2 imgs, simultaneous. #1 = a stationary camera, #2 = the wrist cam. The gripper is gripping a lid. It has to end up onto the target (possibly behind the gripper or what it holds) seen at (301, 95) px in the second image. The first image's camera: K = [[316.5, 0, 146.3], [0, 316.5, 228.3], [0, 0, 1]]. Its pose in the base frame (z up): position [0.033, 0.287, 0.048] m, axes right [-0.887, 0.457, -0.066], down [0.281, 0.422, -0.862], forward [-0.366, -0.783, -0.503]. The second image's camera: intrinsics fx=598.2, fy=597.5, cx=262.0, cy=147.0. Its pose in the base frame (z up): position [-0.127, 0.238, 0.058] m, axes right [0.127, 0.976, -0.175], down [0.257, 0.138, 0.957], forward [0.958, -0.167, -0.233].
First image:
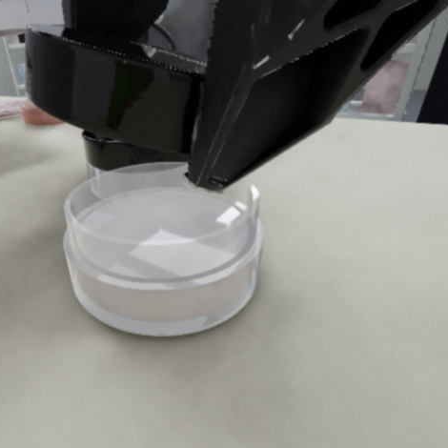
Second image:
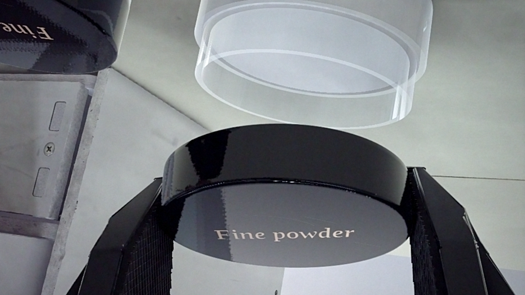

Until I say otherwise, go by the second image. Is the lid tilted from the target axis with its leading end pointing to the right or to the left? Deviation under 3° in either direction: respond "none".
left

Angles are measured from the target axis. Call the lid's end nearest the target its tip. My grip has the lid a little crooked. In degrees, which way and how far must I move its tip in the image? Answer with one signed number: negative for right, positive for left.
-7°

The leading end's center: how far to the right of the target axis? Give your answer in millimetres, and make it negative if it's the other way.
0

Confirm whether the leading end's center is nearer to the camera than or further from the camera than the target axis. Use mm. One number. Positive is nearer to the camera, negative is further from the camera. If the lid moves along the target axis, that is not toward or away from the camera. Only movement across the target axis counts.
-1

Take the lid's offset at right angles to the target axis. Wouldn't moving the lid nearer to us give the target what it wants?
Yes

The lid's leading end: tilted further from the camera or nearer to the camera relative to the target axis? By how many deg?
further, 14°

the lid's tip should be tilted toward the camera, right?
yes
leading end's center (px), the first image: (151, 111)
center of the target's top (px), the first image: (160, 192)
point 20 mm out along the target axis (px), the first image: (155, 109)
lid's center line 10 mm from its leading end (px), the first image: (161, 61)
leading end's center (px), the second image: (285, 182)
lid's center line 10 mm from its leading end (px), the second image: (283, 226)
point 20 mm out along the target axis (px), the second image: (286, 182)
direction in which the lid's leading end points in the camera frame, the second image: [0.05, -0.89, 0.46]
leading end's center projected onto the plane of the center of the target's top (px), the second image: (300, 96)
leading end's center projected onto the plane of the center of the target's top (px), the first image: (155, 193)
